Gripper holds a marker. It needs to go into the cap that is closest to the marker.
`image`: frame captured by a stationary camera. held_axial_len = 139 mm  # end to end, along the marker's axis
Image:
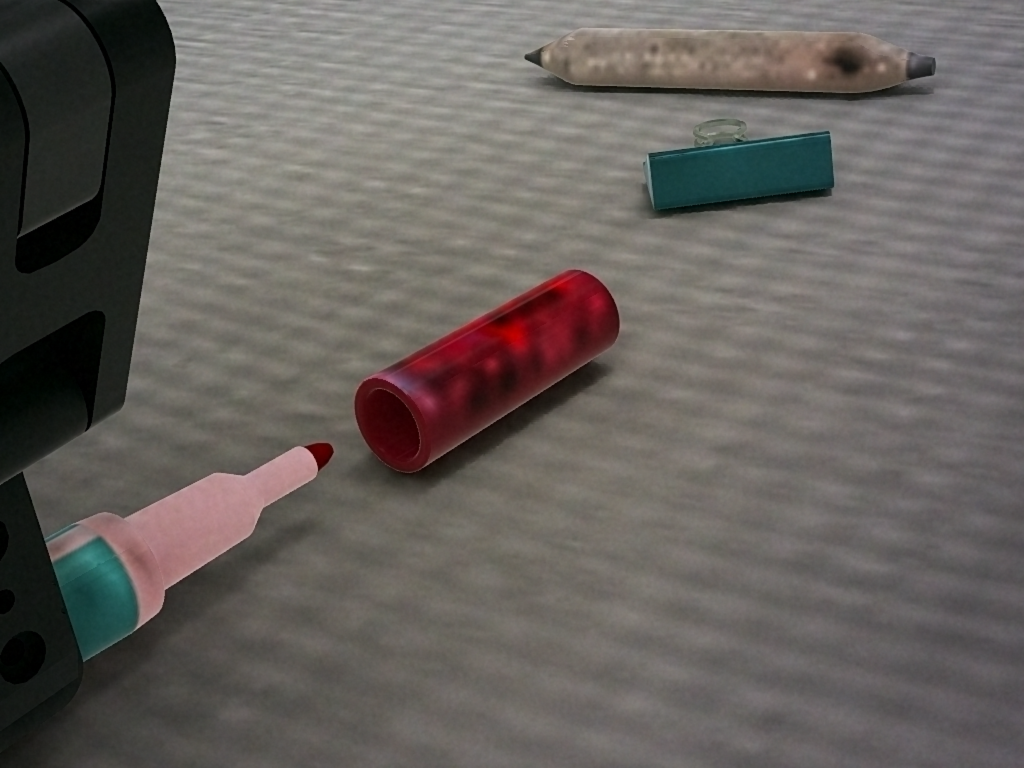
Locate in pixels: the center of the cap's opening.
(389, 426)
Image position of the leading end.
(329, 448)
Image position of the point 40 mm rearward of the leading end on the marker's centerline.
(110, 573)
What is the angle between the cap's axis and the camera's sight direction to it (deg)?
54°
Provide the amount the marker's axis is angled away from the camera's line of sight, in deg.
56°
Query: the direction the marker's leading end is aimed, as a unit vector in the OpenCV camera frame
[0.67, -0.39, 0.63]
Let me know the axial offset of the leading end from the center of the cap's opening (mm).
11.7 mm
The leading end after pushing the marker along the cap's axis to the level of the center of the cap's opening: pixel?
(386, 415)
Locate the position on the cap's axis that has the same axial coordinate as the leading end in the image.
(333, 459)
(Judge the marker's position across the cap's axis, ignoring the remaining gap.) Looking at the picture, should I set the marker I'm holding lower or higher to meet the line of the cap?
lower
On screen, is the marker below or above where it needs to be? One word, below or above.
above
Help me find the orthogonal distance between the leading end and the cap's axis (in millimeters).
1.7 mm
